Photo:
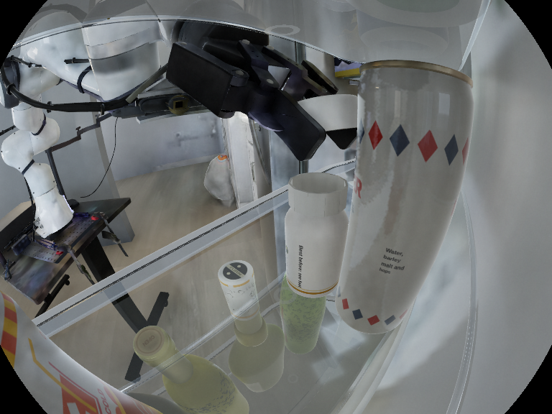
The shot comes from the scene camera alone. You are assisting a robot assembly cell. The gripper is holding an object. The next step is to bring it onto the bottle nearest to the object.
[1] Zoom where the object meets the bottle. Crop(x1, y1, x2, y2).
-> crop(230, 90, 400, 260)
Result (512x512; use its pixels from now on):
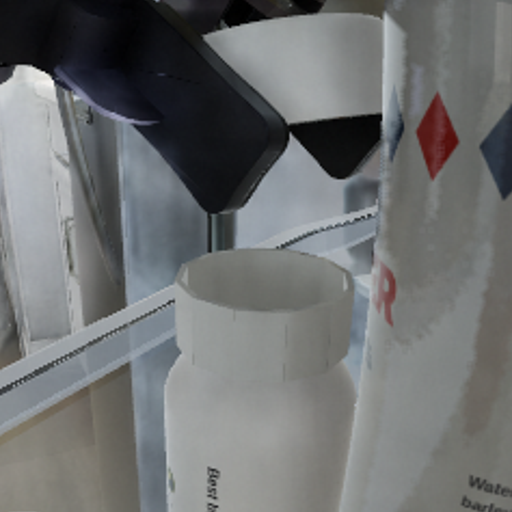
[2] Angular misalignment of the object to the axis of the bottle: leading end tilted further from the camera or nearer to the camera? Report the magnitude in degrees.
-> Nearer, 8°
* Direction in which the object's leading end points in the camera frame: [0.19, 0.94, 0.30]
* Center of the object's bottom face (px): (295, 123)
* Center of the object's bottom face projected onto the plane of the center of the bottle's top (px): (291, 265)
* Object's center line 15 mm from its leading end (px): (282, 52)
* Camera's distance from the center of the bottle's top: 13.5 cm
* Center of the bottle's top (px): (265, 275)
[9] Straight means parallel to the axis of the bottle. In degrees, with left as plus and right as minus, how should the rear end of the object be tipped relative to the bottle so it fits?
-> -10°
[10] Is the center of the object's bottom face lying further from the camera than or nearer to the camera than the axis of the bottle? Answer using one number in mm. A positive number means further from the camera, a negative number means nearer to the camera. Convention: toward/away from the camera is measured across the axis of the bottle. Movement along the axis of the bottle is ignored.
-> +6.5
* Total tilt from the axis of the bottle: 13°
